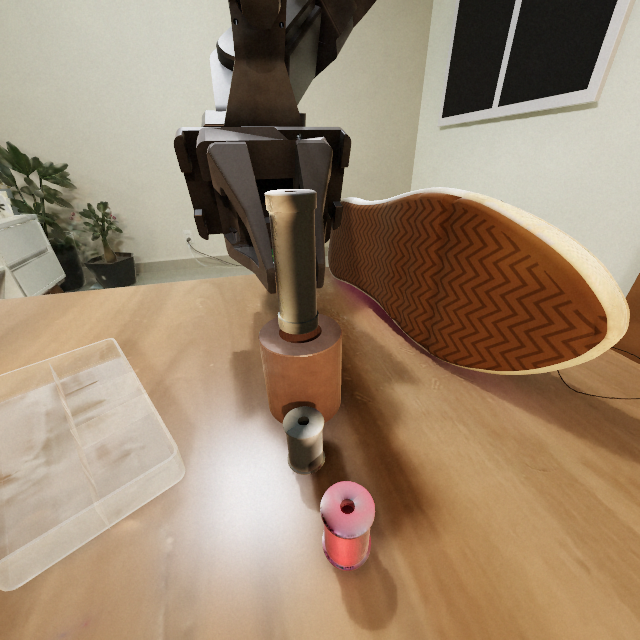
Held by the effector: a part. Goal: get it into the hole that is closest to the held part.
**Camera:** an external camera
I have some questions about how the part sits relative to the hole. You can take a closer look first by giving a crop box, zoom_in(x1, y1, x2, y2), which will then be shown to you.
zoom_in(160, 210, 400, 450)
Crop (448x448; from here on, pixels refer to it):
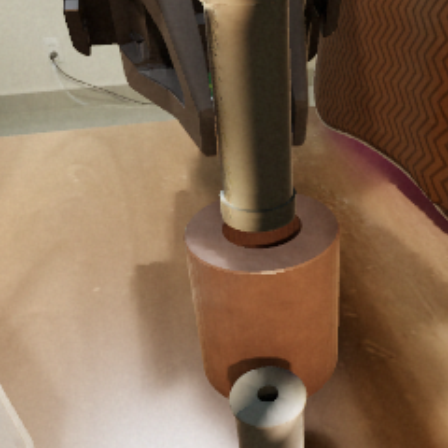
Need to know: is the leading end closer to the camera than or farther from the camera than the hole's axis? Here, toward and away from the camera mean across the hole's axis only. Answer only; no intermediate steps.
farther
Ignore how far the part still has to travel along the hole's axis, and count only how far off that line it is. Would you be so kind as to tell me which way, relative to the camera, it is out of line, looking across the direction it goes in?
Away from the camera
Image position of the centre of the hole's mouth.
[261, 226]
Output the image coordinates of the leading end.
[259, 214]
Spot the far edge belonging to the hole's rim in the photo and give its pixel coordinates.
[260, 206]
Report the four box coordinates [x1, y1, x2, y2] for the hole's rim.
[221, 206, 301, 248]
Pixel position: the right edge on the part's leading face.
[296, 211]
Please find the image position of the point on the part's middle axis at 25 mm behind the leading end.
[253, 127]
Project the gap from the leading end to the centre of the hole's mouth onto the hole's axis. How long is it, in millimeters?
2.8 mm
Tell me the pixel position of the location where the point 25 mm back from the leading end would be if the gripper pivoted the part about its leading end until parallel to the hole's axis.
[253, 127]
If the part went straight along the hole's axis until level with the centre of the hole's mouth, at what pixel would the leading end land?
[259, 223]
